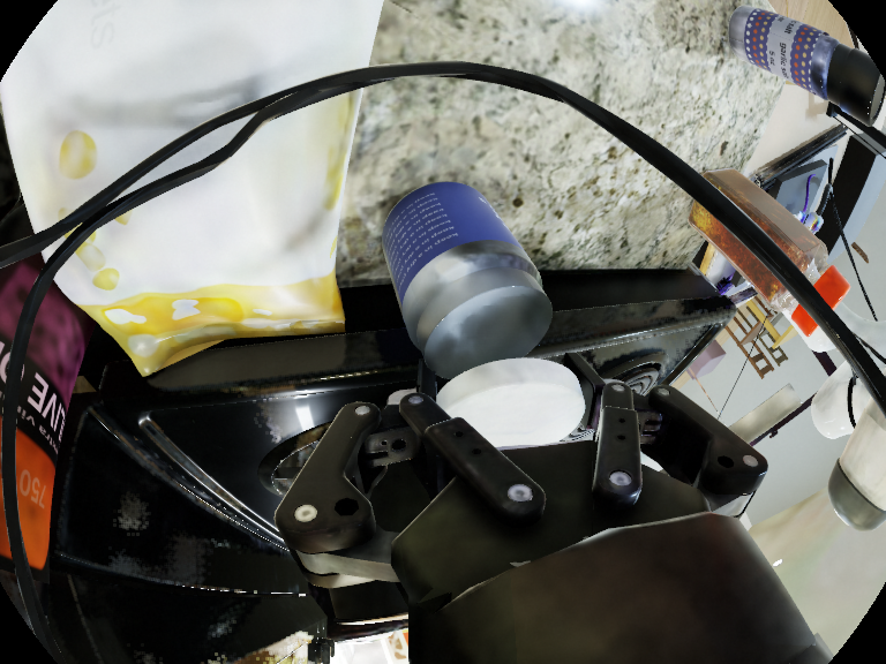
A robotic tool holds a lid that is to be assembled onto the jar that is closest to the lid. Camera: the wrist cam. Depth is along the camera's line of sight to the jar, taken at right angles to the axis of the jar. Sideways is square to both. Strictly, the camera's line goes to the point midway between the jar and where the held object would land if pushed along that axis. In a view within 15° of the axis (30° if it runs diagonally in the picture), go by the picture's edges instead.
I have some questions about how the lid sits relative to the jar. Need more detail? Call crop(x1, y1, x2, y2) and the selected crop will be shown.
crop(360, 190, 660, 490)
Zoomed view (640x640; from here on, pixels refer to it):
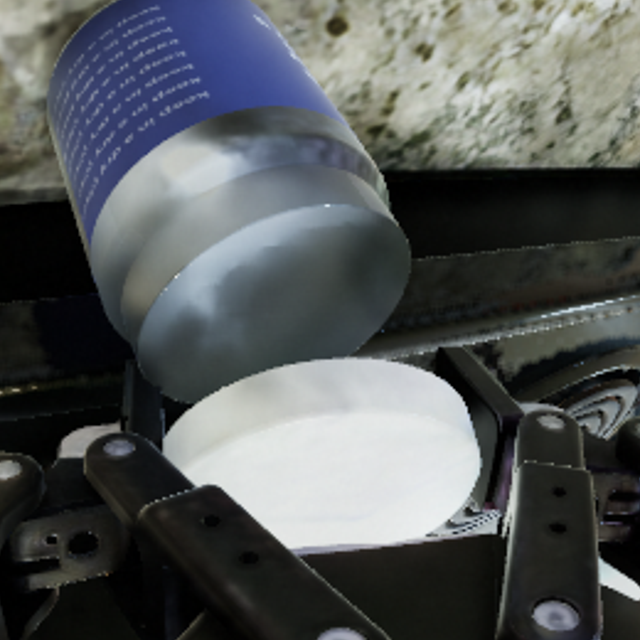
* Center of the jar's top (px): [281, 319]
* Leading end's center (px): [315, 460]
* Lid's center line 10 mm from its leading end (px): [322, 502]
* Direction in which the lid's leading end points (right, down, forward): [-0.04, -0.71, 0.70]
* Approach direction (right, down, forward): [-0.30, -0.74, 0.60]
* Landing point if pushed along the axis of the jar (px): [279, 381]
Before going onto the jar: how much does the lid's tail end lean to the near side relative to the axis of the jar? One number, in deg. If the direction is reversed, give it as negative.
10.6
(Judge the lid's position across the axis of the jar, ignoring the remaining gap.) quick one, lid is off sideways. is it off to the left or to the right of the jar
to the left
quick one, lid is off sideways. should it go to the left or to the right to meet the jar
to the right
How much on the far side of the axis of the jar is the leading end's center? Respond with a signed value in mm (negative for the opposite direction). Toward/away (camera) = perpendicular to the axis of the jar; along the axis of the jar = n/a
22.3
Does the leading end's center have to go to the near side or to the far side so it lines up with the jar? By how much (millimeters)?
Near side, 22.3 mm
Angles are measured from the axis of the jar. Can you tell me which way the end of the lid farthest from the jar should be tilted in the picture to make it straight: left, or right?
Right
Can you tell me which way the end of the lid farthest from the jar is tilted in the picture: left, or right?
Left
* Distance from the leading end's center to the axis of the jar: 23.1 mm
